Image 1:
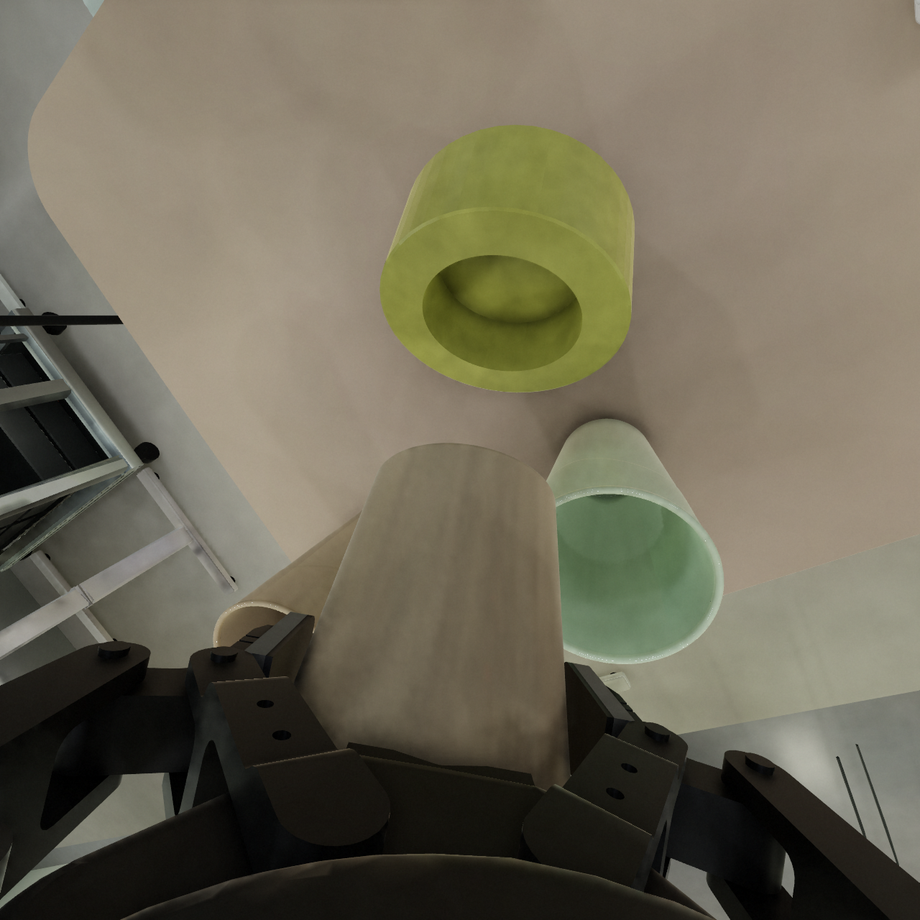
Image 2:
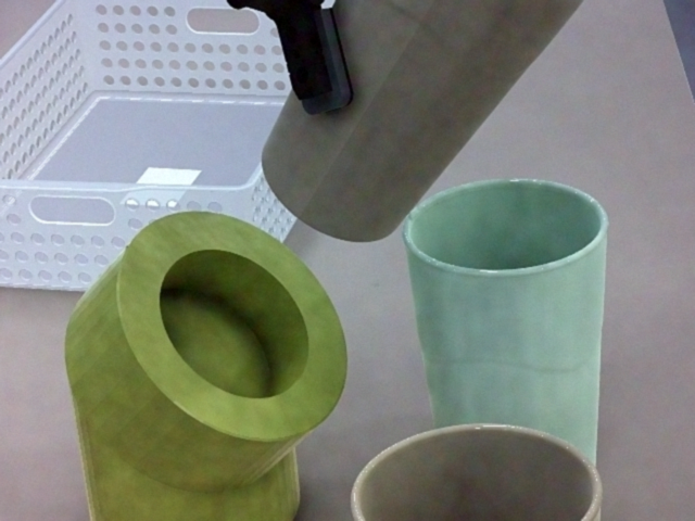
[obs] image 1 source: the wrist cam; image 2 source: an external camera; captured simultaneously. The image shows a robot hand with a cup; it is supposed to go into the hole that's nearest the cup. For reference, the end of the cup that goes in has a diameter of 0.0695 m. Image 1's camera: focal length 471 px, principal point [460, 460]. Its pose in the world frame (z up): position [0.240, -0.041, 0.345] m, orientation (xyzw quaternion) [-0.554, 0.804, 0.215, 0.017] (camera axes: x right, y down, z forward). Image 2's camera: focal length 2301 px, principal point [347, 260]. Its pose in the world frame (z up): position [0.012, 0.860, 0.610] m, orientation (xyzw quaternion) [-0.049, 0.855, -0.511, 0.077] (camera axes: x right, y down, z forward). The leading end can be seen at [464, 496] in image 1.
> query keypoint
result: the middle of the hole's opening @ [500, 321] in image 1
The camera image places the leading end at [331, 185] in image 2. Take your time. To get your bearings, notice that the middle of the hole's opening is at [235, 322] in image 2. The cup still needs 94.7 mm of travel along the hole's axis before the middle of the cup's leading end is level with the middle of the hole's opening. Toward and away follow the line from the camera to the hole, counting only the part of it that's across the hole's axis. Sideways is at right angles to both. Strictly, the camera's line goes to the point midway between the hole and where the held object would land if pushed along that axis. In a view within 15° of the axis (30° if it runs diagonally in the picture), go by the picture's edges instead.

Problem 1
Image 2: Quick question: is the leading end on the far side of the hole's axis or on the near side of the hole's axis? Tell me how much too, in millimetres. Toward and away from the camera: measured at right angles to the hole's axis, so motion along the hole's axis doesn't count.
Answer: far side, 3.7 mm
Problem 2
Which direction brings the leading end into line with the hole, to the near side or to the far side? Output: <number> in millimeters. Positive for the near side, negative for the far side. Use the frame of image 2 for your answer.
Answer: 3.7
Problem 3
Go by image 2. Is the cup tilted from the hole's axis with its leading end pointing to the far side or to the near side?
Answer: near side
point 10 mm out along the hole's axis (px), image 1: [497, 338]
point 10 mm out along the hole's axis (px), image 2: [246, 311]
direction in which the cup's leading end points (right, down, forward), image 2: [-0.44, 0.65, 0.61]
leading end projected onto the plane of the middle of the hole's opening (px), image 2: [220, 299]
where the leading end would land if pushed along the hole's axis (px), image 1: [502, 302]
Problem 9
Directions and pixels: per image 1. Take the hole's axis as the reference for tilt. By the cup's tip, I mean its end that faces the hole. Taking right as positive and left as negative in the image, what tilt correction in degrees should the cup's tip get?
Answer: 2°
